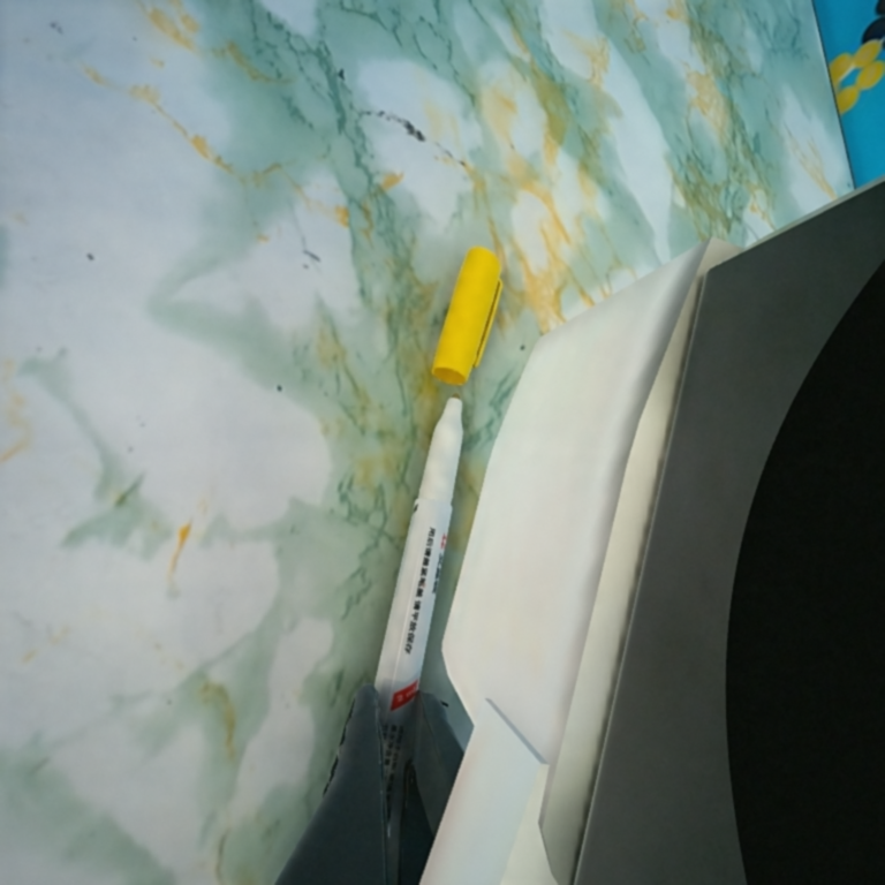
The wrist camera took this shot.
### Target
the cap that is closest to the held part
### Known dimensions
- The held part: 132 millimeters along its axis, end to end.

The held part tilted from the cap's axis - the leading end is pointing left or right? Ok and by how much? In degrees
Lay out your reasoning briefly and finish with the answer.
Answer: Leading end at (456, 393)
50 mm back along its center line: (420, 568)
If it were straight, that would be at (406, 565)
The difference has a component of 14.6 px right
At about 3.9 px/mm, that's 14.6 / 3.9 = 3.7 mm
Its back end leans asin(3.7 / 50) = 4° that way, so its leading end points left
Final answer: left, 4 degrees

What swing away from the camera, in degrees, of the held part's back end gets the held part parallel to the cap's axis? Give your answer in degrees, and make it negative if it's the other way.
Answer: +1

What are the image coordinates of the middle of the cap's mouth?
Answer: (449, 376)

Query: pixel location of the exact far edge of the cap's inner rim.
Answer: (447, 382)

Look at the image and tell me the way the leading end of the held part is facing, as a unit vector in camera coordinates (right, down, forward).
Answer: [0.19, -0.93, 0.32]

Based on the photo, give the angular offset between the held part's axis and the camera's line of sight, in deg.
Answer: 66 degrees

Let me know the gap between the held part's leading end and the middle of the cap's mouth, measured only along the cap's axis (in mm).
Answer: 4.6 mm

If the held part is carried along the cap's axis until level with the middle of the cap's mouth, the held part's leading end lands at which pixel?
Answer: (460, 379)
